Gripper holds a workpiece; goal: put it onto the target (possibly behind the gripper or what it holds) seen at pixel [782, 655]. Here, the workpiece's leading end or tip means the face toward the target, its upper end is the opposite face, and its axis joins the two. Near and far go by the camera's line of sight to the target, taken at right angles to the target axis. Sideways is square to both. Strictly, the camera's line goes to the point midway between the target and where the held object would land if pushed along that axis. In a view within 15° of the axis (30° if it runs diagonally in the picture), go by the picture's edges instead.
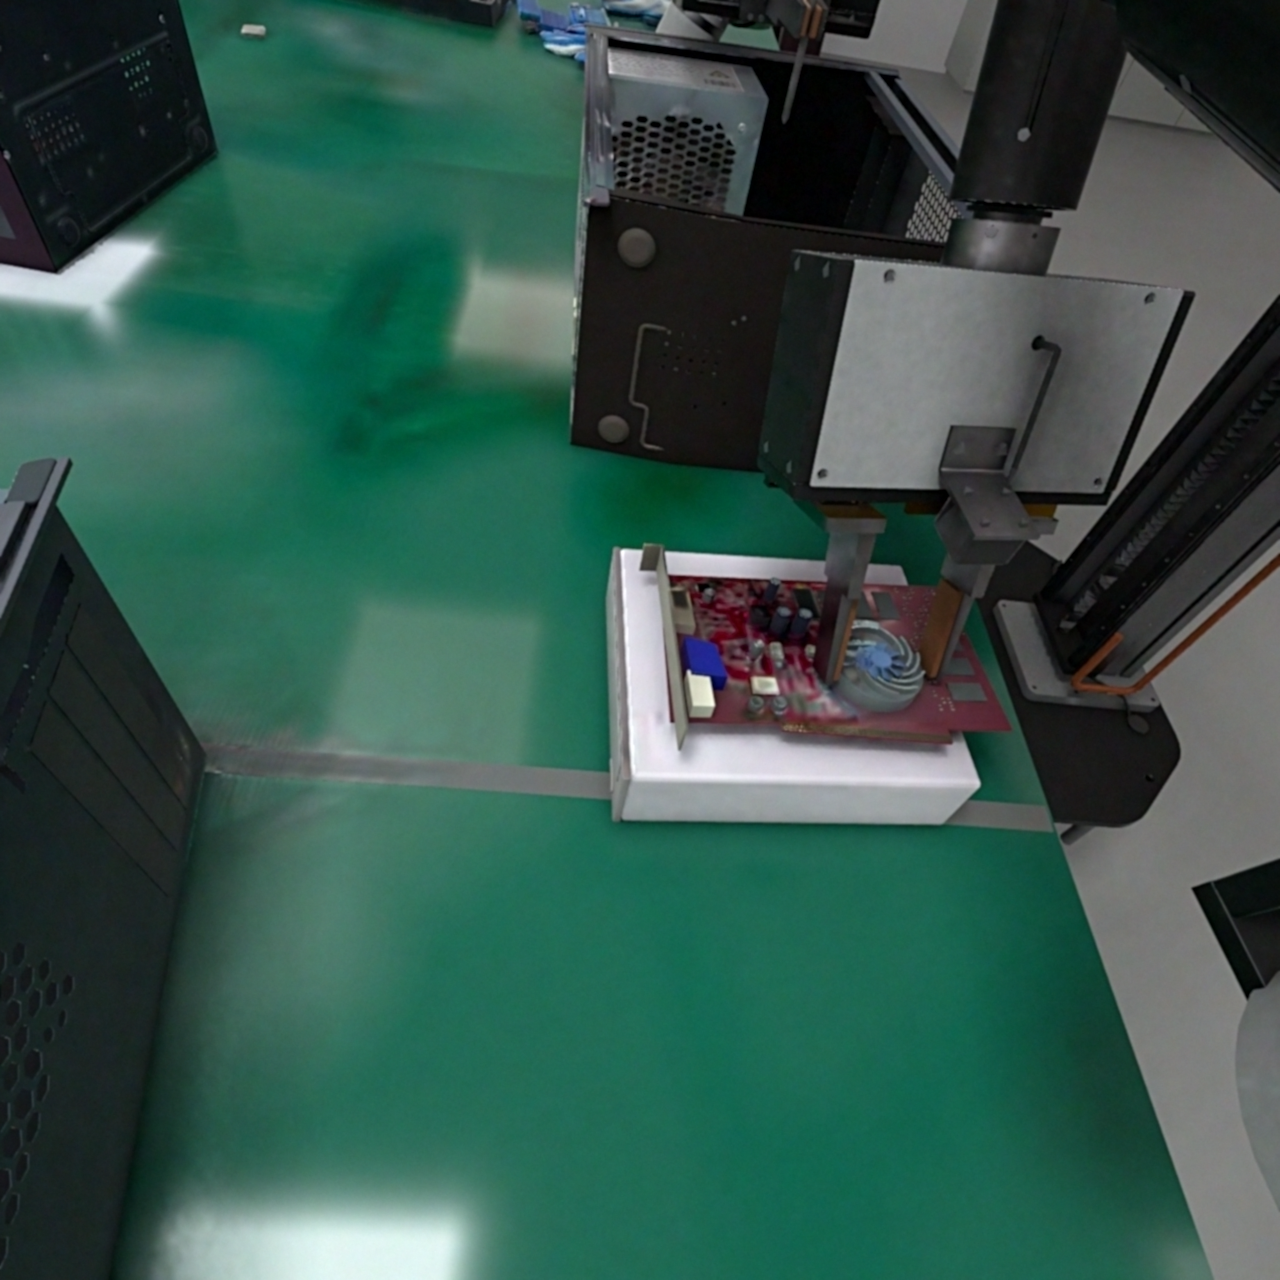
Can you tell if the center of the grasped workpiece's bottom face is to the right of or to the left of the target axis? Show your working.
Leading end at (820, 654), target at (782, 655)
Gap along the axis ≈ 13.6 mm
Pushed straight on, it lands at (812, 670)
Its miss has a component of 33.5 px to the right
Scale that way ≈ 1.98 px/mm
Offset = 33.5 / 1.98 = 16.9 mm
=> Right
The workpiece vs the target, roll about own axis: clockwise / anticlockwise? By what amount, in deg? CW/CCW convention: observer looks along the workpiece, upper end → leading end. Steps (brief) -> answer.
Across its leading end, its midline runs from (651, 651) to (976, 656)
Matched to the target, that would run from (650, 644) to (979, 662)
So it's rolled about 3° anticlockwise
=> Anticlockwise, 3 degrees
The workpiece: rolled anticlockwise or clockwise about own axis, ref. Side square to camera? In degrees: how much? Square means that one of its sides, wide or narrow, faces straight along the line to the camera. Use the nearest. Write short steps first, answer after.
Across its leading end, its midline runs from (651, 651) to (976, 656)
Square to the camera, that would run from (668, 581) to (987, 733)
So it's rolled about 34° anticlockwise
=> Anticlockwise, 34 degrees
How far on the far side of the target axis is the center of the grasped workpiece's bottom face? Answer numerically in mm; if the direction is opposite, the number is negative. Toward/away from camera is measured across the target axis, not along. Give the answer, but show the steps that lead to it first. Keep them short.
Leading end at (820, 654), target at (782, 655)
Gap along the axis ≈ 13.6 mm
Pushed straight on, it lands at (812, 670)
Its miss has a component of 0.8 px nearer to the camera
Scale that way ≈ 1.45 px/mm
Offset = 0.8 / 1.45 = 0.6 mm
=> -0.6
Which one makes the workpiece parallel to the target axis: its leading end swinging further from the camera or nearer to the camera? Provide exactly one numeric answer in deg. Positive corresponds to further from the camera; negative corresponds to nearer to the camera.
2
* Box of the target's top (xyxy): [613, 545, 982, 785]
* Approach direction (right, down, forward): [-0.13, 0.62, 0.77]
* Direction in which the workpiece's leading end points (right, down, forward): [-0.14, 0.66, 0.74]
